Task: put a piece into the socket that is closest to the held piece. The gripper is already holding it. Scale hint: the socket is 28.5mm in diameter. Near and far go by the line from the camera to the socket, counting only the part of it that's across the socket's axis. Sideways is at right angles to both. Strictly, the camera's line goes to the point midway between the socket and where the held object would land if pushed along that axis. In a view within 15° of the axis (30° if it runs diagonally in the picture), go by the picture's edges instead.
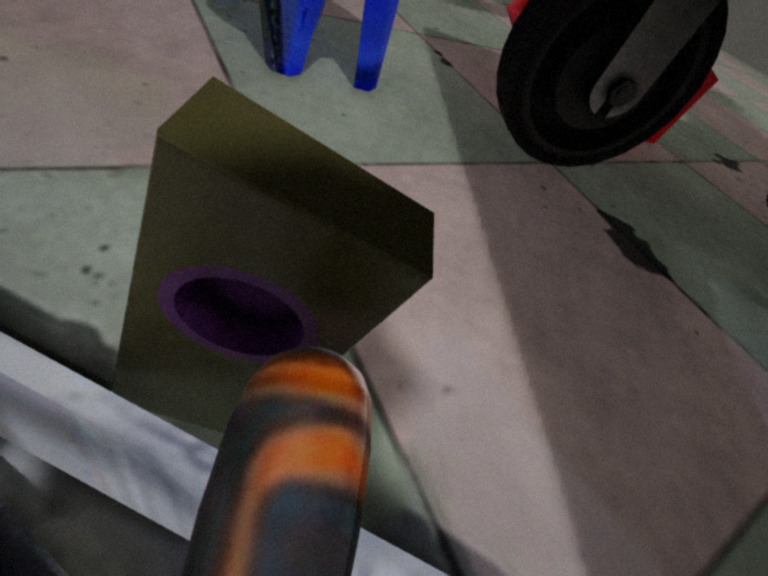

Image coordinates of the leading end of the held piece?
(319, 357)
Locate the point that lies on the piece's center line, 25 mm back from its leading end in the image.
(291, 479)
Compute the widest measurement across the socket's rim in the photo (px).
135 px
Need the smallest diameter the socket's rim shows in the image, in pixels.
69 px
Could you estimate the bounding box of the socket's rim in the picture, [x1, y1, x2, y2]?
[173, 277, 303, 355]
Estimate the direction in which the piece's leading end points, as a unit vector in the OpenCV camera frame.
[0.10, -0.79, 0.61]
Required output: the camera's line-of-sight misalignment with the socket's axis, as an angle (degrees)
59°
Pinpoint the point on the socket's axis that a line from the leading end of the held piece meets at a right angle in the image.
(233, 337)
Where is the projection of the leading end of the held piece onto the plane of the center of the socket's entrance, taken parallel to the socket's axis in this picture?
(323, 341)
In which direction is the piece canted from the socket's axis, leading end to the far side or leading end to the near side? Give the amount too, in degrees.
Near side, 4°
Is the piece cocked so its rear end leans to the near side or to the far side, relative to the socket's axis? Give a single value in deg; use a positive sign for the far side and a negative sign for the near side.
4
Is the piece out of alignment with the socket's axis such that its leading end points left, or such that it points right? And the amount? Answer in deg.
Left, 1°
